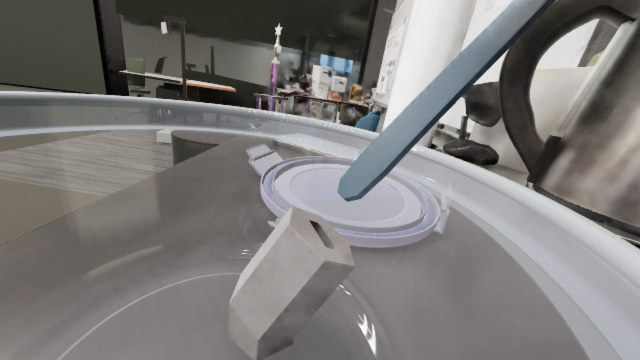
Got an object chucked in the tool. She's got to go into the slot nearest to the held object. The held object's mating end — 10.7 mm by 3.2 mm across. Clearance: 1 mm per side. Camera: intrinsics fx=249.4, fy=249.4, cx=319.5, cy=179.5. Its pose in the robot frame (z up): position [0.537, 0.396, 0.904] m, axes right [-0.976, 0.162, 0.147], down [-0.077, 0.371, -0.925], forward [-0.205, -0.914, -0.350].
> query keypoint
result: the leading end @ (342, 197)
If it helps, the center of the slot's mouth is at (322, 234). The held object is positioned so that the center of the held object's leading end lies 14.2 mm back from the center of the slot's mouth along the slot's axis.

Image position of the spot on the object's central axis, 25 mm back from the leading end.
(402, 135)
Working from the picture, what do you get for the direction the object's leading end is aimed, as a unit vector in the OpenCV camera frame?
[-0.69, 0.72, 0.09]
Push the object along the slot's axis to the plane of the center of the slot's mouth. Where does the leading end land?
(314, 232)
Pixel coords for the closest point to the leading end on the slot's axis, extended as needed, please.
(349, 200)
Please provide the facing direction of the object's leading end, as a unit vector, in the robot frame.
[0.60, 0.07, -0.80]
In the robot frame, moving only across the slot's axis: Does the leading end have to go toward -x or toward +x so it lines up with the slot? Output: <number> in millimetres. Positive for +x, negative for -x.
-3.1
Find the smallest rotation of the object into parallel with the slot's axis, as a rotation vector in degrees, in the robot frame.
[-4, 9, -2]
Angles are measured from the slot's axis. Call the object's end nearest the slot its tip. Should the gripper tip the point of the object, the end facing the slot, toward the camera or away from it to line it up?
Away from it
